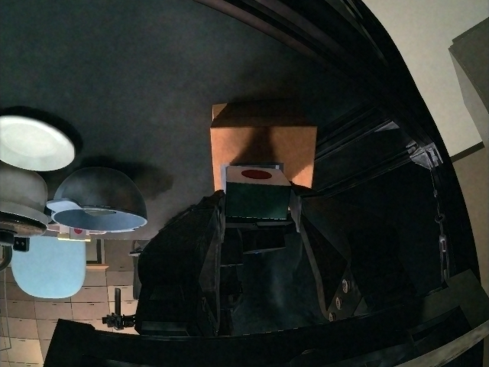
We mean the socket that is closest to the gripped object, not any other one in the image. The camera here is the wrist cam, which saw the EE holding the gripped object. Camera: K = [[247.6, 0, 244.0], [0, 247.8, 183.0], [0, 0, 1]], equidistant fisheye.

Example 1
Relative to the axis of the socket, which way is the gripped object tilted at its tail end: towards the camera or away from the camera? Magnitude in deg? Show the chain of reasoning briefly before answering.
Leading end at [252, 181]
30 mm back along its center line: [256, 197]
If it were straight, that would be at [256, 205]
The difference has a component of 7.1 px towards the camera
At about 1.49 px/mm, that's 7.1 / 1.49 = 4.8 mm
Its tail end leans asin(4.8 / 30) = 9° that way, so its leading end points away from the camera
So: towards, 9°
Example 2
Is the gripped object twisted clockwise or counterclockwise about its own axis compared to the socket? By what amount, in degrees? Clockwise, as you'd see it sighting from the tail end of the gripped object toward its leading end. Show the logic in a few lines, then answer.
Across its leading end, its midline runs from [226, 179] to [278, 183]
Matched to the socket, that would run from [226, 182] to [278, 180]
So it's rolled about 6° clockwise
So: clockwise, 6°
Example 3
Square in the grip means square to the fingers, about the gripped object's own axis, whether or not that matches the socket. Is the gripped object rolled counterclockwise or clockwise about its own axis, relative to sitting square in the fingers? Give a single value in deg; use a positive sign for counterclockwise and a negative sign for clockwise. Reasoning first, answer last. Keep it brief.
Across its leading end, its midline runs from [226, 179] to [278, 183]
Square in the fingers, that would run from [226, 183] to [278, 179]
So it's rolled about 9° clockwise
So: -9
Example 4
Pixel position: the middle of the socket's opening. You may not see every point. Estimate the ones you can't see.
[252, 179]
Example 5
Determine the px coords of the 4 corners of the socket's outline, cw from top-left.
[224, 166], [279, 164], [277, 192], [226, 194]
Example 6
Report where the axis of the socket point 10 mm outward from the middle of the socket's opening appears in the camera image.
[253, 186]
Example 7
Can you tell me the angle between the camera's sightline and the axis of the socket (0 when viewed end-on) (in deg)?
27°
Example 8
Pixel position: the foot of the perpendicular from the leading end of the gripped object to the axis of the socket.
[252, 181]
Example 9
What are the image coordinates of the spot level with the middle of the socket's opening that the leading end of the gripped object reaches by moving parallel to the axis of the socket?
[252, 179]
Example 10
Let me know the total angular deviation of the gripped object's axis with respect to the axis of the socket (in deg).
9°
